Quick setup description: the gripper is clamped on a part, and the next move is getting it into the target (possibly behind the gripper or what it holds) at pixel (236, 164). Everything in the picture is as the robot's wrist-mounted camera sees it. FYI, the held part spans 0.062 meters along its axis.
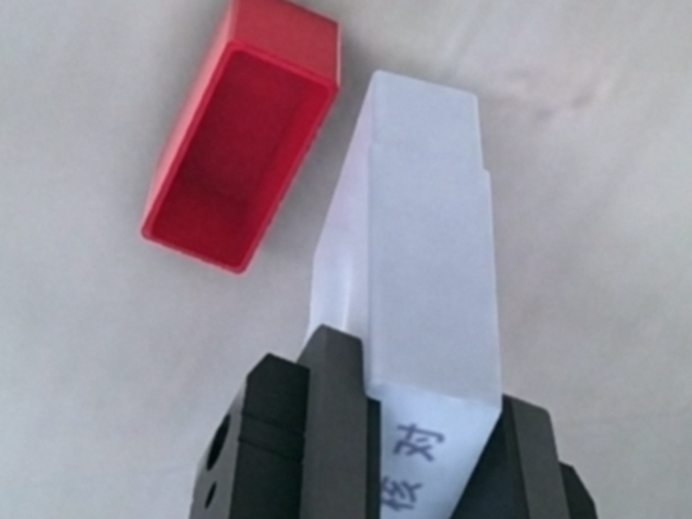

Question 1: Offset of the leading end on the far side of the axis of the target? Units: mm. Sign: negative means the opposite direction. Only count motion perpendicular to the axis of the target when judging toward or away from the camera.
-2.0
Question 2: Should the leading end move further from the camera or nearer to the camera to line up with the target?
further
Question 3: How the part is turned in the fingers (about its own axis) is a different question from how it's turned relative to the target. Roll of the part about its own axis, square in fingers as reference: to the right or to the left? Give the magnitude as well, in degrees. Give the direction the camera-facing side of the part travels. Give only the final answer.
10° left
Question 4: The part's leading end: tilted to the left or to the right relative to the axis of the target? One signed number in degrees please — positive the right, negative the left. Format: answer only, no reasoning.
1
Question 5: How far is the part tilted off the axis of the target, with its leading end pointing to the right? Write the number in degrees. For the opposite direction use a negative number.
1
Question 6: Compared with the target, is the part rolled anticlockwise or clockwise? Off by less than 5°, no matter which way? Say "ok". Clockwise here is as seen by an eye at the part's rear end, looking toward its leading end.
anticlockwise
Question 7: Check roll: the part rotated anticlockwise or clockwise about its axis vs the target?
anticlockwise
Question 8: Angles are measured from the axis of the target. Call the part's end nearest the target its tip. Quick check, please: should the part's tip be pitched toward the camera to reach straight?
No
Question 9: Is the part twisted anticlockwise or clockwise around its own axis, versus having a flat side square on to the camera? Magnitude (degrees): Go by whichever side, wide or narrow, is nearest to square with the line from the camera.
16° clockwise
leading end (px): (391, 181)
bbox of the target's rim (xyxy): [145, 45, 333, 270]
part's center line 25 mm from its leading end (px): (391, 289)
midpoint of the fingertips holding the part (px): (397, 461)
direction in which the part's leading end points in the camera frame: [0.03, -0.64, 0.77]
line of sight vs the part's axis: 35°
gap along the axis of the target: 6.7 mm
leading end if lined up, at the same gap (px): (233, 186)
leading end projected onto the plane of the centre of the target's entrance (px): (390, 158)
